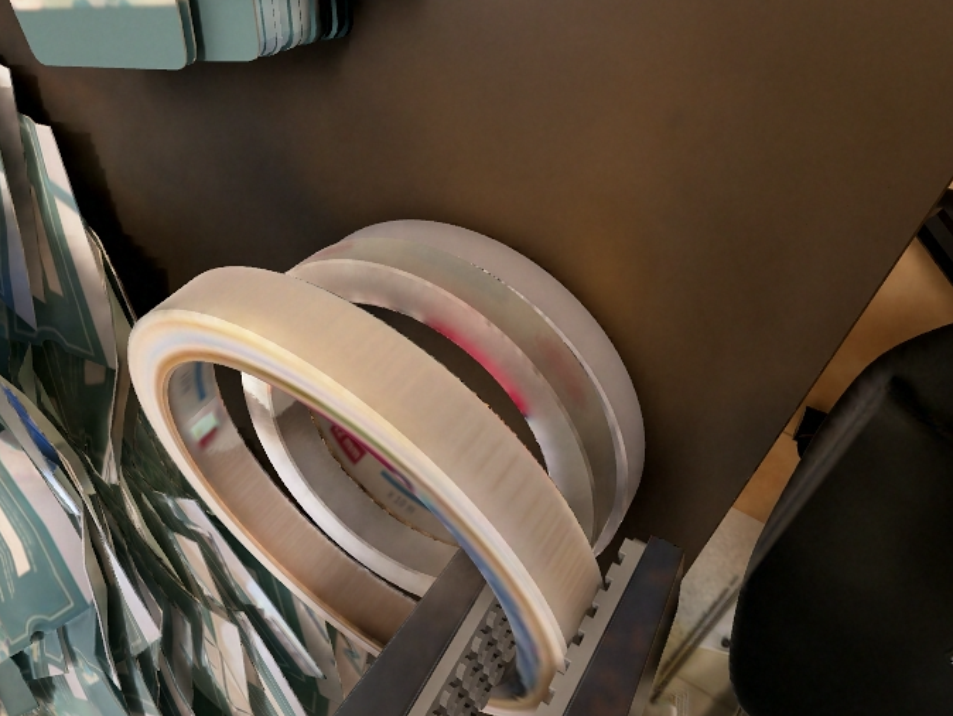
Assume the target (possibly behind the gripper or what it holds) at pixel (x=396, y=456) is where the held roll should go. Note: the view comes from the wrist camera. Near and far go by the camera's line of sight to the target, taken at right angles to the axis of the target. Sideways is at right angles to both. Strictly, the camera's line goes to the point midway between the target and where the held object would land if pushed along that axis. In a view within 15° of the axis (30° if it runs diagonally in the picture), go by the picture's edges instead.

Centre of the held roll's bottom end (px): [369, 486]
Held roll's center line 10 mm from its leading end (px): [333, 528]
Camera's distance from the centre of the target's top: 16.4 cm
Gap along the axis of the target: 23.8 mm
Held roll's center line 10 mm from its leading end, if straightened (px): [335, 523]
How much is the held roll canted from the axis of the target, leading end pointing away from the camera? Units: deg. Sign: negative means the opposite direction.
-11
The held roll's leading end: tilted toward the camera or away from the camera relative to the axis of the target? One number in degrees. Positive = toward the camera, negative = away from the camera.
11
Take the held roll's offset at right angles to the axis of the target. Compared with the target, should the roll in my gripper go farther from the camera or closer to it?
It should go farther from the camera.
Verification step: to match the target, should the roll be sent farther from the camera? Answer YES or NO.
YES
